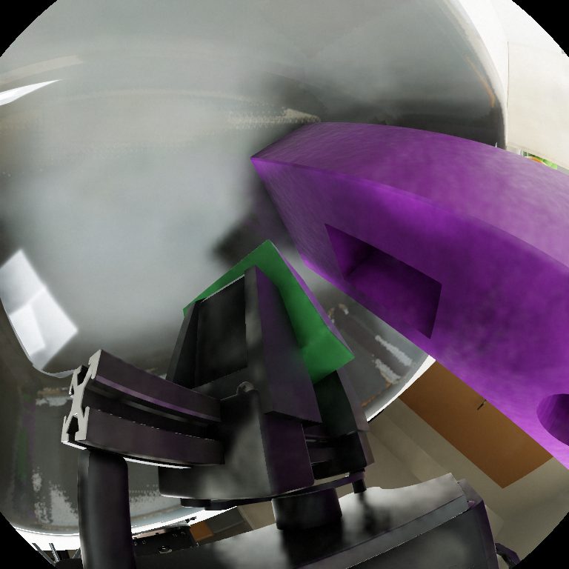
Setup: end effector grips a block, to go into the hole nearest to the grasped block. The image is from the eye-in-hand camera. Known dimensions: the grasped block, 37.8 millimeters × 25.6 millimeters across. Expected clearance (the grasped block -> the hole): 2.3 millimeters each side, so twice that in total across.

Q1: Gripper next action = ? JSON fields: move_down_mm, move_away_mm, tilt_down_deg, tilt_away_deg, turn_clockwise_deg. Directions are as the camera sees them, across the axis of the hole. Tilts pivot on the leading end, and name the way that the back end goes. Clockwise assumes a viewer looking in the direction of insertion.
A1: {"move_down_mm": 11.1, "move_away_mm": -0.6, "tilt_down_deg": 7, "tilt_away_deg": -14, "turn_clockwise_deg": -2}
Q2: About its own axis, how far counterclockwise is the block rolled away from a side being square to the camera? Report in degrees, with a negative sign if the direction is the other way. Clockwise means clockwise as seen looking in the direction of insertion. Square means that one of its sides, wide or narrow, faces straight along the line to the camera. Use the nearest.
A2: 36
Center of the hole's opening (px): [380, 281]
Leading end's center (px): [312, 296]
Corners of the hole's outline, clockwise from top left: [324, 222], [442, 284], [430, 339], [343, 279]
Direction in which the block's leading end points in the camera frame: [0.79, -0.60, -0.12]
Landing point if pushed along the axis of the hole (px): [355, 256]
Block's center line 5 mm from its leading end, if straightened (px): [299, 308]
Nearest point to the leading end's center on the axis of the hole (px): [337, 323]
